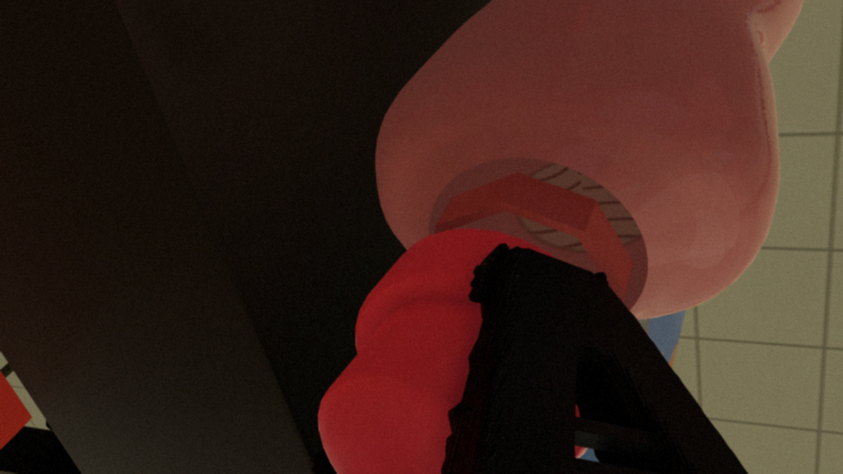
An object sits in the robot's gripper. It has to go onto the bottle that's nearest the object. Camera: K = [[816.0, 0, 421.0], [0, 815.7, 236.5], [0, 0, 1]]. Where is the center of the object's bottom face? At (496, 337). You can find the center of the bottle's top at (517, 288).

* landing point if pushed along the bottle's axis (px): (508, 308)
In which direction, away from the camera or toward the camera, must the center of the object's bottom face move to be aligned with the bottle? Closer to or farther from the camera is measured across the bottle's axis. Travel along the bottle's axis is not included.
toward
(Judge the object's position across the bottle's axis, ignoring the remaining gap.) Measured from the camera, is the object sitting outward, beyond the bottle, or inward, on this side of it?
Outward
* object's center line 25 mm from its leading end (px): (418, 457)
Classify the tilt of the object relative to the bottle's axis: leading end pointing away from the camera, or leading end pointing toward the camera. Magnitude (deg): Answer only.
away, 3 deg
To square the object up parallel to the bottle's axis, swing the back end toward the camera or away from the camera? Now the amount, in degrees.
away, 3 deg
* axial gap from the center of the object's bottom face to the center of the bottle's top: 6 mm
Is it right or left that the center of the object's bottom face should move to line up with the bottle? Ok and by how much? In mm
0 mm
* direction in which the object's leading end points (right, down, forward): [0.45, -0.50, 0.74]
